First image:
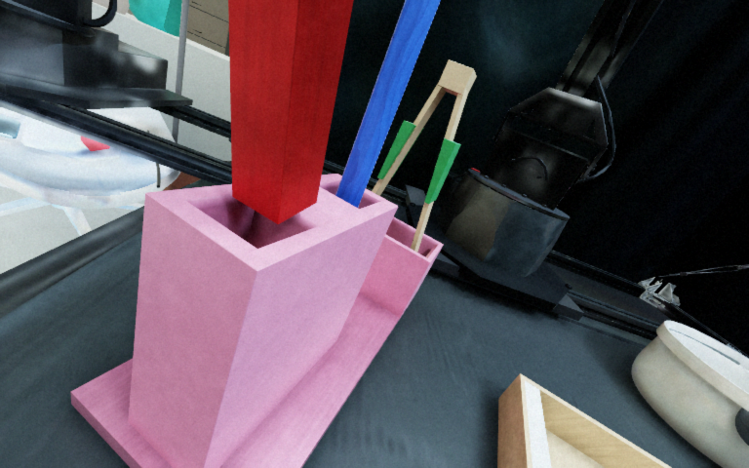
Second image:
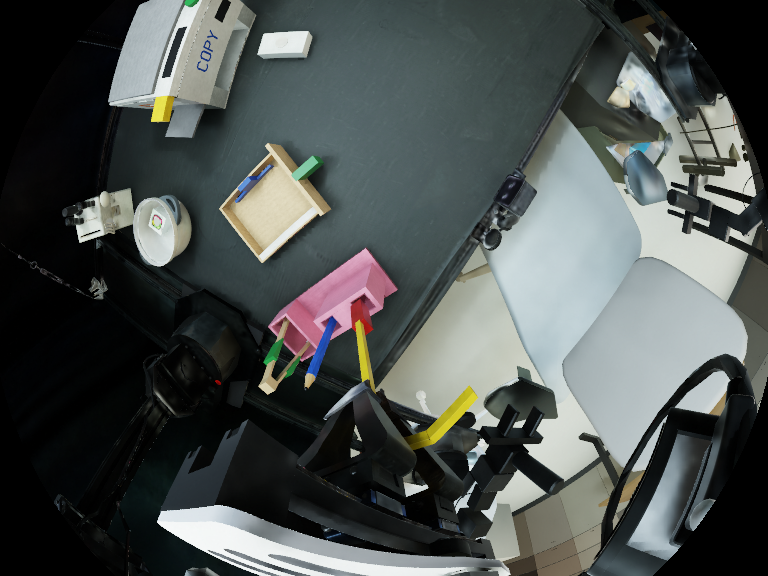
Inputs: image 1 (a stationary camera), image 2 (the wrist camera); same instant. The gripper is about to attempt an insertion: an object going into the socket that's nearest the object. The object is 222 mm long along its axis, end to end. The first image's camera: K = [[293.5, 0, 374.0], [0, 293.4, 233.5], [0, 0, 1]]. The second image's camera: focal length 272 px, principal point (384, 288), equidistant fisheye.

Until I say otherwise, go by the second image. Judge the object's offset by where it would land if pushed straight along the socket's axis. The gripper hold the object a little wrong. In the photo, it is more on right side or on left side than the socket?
Left side
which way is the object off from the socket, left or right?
left
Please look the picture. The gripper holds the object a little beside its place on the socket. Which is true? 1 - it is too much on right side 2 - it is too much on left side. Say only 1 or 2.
2
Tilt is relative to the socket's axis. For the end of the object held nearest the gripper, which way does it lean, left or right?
right
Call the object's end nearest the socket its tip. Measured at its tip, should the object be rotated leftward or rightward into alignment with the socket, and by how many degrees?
Rightward, 8.5°
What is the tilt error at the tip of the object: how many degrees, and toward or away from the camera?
10.7° away from the camera
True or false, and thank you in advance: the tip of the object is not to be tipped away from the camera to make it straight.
True
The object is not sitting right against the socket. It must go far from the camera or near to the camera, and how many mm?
Near to the camera, by 1 mm.
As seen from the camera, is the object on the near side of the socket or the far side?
far
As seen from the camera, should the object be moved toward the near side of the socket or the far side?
near
